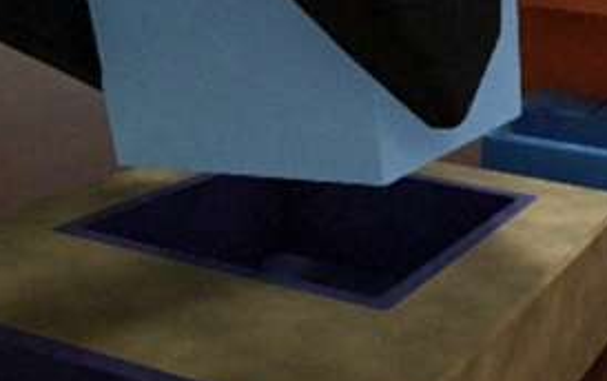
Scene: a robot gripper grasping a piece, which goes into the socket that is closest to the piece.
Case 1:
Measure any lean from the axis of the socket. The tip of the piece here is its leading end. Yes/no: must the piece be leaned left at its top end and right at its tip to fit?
no

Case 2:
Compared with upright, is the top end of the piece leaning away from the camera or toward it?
away

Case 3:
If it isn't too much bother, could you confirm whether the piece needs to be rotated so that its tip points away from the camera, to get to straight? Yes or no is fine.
Yes

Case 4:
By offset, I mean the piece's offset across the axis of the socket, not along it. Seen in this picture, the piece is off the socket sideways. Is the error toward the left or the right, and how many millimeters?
Toward the right, 1.8 mm

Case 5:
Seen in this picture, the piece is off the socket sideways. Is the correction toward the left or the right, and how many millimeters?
Toward the left, 1.8 mm
